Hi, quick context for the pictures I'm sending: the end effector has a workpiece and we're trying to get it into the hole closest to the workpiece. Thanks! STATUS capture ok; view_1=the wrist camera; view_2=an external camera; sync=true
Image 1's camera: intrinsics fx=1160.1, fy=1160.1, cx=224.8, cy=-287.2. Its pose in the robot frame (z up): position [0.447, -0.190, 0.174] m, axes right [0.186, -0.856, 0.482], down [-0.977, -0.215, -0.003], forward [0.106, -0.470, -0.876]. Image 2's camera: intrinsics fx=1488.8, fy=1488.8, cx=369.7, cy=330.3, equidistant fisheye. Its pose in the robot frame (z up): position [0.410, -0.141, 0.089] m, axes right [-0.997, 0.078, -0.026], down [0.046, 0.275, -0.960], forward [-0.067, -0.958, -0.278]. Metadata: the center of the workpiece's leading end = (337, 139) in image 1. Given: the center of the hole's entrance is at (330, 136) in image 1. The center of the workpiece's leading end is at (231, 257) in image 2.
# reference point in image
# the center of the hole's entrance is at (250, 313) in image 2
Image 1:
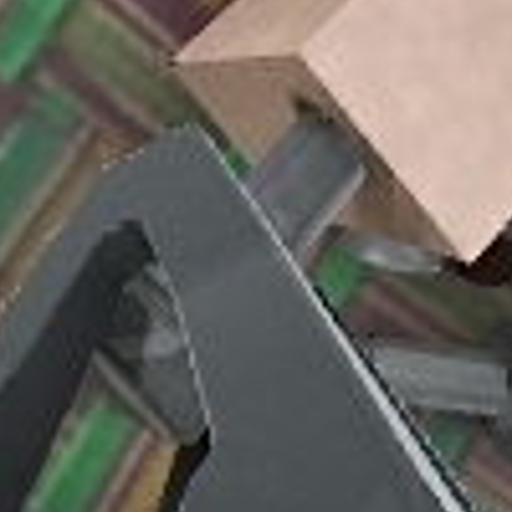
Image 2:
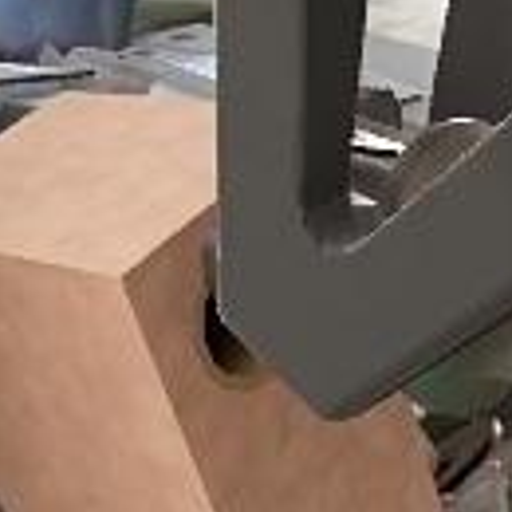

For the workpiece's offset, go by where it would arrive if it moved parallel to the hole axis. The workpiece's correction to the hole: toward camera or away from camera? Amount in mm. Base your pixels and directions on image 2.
Away from camera, 6 mm.
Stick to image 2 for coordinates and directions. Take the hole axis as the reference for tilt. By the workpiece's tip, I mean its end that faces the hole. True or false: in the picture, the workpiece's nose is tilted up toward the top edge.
False
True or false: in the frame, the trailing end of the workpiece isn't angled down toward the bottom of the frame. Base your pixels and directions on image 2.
True
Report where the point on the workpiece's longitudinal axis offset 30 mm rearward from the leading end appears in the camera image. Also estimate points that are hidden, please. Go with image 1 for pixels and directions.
(165, 343)
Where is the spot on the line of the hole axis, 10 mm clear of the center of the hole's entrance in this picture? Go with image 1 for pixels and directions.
(275, 193)
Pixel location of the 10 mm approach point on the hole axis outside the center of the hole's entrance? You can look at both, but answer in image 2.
(327, 328)
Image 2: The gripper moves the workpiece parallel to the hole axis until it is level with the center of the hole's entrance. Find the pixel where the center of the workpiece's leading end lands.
(220, 255)
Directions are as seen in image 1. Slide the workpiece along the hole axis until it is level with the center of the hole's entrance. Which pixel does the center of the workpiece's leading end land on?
(345, 130)
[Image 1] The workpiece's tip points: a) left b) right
a
